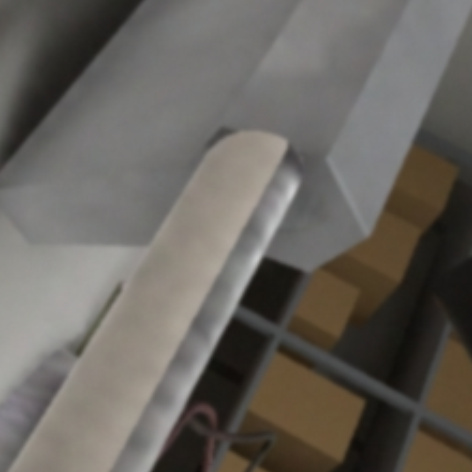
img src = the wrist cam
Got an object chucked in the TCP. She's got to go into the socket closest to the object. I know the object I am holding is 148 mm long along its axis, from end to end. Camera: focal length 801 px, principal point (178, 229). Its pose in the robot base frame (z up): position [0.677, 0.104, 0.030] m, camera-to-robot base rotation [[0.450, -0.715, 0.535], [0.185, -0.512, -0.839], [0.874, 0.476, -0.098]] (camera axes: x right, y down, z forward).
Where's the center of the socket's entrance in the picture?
(268, 204)
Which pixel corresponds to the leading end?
(258, 149)
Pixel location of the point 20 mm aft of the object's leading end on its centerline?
(158, 322)
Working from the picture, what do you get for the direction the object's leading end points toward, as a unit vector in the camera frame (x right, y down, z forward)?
[0.44, -0.72, 0.54]
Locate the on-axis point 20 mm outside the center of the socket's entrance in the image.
(176, 370)
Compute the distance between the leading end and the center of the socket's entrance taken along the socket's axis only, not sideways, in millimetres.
1
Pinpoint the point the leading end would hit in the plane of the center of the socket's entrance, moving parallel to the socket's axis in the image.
(261, 143)
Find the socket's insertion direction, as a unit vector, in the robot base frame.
[1.00, 0.00, 0.00]
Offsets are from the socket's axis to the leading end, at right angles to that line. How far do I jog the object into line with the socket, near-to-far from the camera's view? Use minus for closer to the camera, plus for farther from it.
+7 mm
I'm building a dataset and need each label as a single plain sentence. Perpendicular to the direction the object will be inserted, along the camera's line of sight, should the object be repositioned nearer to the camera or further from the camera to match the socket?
It should be repositioned further from the camera.
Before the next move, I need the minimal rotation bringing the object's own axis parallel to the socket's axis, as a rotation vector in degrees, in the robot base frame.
[0, -1, 1]
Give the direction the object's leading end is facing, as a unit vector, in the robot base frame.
[1.00, -0.01, -0.01]
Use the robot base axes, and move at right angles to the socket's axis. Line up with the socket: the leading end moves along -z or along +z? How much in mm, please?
3 mm +z
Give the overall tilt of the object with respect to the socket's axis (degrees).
1
